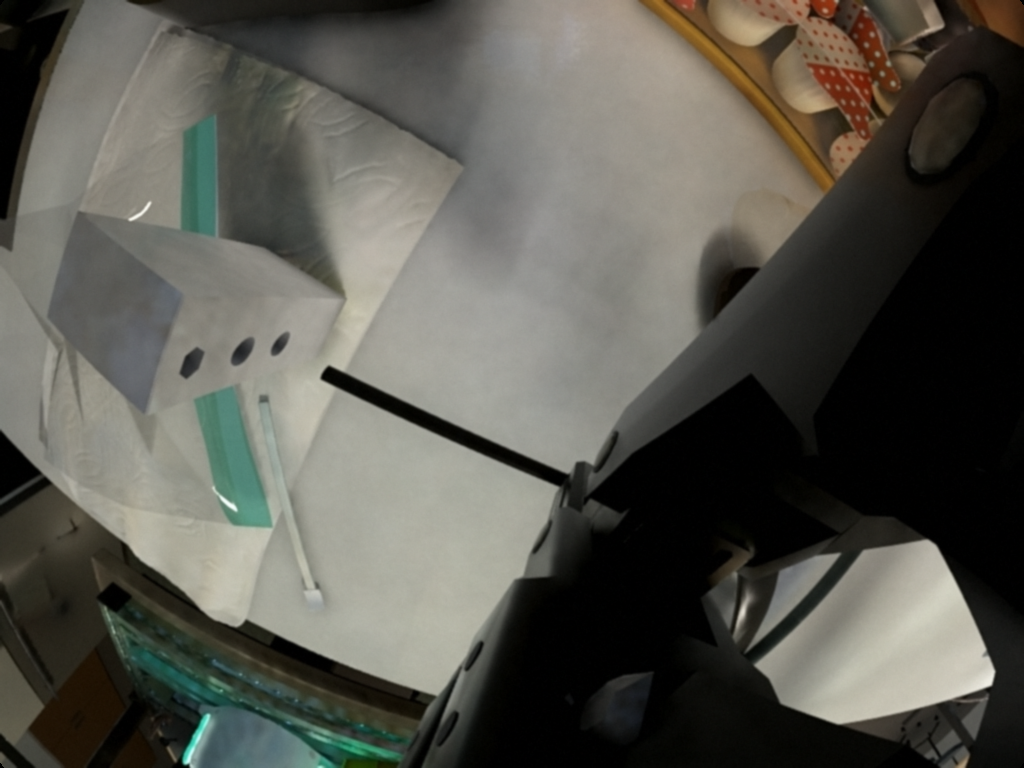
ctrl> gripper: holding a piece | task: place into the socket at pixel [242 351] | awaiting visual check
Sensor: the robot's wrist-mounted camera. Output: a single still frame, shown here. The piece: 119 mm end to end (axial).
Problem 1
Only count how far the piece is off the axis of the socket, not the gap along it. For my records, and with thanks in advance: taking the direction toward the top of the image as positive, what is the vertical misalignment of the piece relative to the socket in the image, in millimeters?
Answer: +6.6 mm

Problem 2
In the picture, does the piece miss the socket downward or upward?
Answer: It misses upward in the picture.

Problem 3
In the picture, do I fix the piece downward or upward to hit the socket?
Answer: Fix it downward in the picture.

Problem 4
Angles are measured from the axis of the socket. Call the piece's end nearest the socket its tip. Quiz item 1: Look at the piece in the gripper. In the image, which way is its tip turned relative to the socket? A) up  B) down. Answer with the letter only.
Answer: B

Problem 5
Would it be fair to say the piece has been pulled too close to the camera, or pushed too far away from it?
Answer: pulled

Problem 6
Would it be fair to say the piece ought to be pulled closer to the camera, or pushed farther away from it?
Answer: pushed
